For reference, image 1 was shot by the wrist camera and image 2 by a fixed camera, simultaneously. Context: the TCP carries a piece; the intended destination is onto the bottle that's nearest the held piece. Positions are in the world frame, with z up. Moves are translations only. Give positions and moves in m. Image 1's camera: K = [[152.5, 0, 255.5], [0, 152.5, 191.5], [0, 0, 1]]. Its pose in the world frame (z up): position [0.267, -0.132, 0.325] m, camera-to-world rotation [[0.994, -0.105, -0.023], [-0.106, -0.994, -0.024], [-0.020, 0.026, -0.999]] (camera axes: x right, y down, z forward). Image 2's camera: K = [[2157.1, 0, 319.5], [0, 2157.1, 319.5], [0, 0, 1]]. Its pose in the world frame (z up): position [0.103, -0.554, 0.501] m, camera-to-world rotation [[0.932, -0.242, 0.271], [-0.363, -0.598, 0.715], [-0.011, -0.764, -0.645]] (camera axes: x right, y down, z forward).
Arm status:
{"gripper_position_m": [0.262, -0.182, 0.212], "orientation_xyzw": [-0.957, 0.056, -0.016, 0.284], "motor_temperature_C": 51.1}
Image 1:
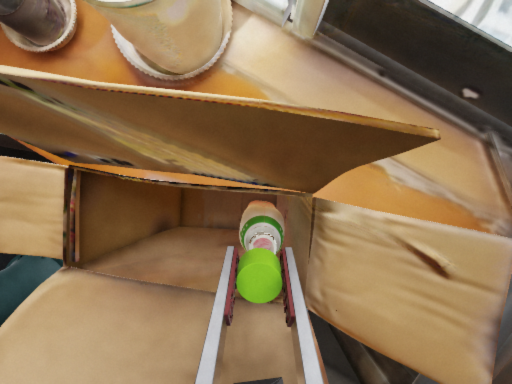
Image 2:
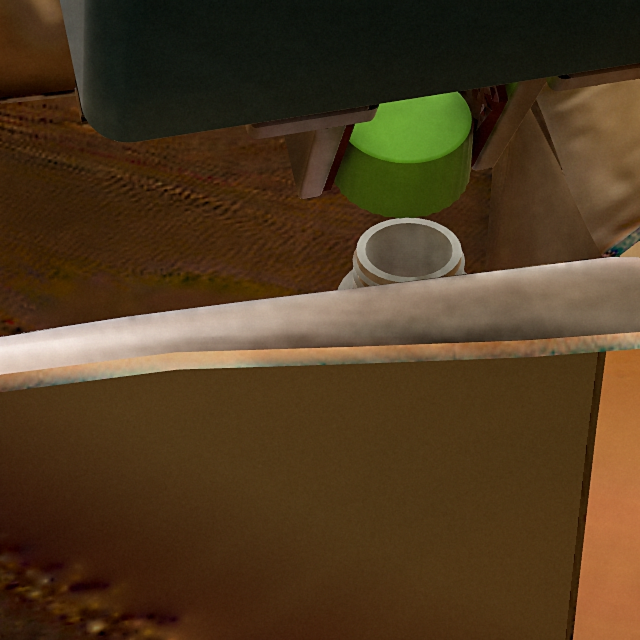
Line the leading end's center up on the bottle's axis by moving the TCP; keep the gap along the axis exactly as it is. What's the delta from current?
[0.004, 0.003, 0.000]

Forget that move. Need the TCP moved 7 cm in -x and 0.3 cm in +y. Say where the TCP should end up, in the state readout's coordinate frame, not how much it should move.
[0.192, -0.179, 0.212]
